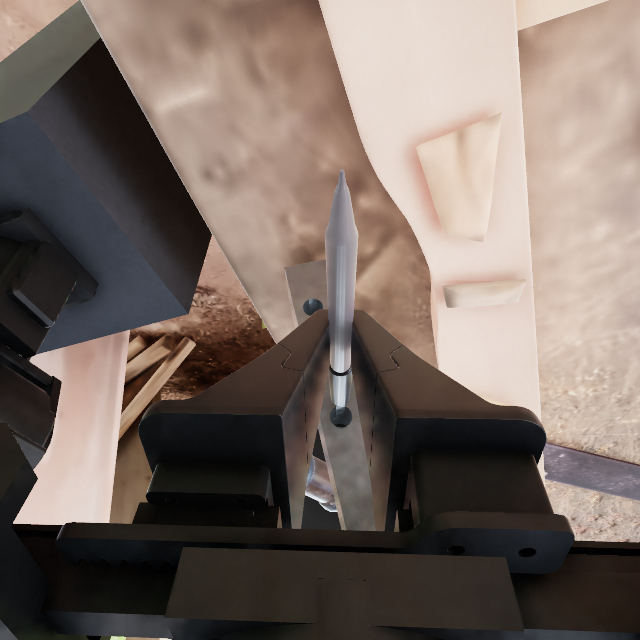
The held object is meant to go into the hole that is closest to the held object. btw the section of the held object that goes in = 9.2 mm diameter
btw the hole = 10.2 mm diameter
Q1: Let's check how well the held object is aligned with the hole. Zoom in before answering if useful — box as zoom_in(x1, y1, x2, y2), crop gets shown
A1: zoom_in(300, 340, 400, 440)
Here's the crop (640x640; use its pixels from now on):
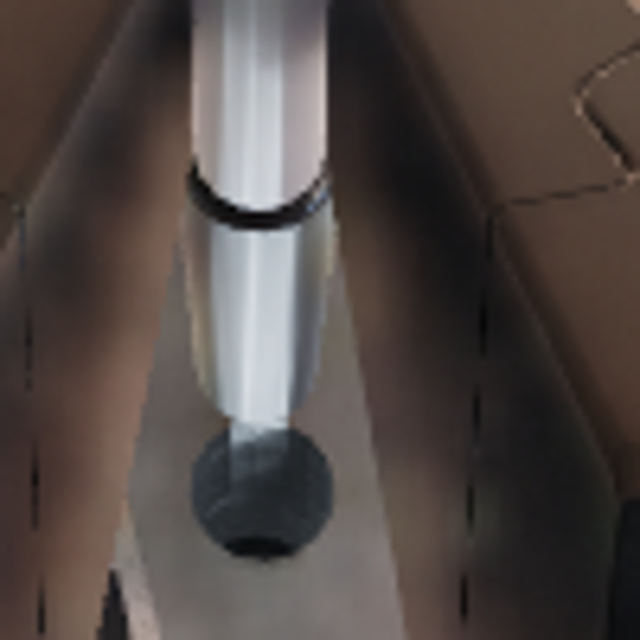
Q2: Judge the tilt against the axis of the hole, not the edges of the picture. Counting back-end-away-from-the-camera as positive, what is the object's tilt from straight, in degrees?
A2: -3 degrees
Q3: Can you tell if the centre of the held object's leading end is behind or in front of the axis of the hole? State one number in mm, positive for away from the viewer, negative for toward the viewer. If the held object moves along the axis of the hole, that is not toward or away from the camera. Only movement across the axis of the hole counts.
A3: 5.7
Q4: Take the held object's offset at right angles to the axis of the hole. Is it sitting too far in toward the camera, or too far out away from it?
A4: Too far out away from it
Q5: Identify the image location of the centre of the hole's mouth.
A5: (262,489)
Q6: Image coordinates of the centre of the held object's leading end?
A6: (257,372)
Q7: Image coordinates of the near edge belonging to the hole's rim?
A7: (258,561)
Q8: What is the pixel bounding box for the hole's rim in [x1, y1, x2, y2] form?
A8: [189, 419, 335, 561]
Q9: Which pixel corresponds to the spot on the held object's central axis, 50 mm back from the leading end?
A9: (260,106)
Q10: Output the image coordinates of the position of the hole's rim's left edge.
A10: (189,485)
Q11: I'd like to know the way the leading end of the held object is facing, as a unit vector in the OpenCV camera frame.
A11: [0.03, 0.44, 0.90]
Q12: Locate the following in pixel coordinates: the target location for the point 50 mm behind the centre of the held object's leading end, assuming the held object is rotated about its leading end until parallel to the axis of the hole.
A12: (271,61)
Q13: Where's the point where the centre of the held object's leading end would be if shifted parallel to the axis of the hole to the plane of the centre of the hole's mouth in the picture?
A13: (255,412)
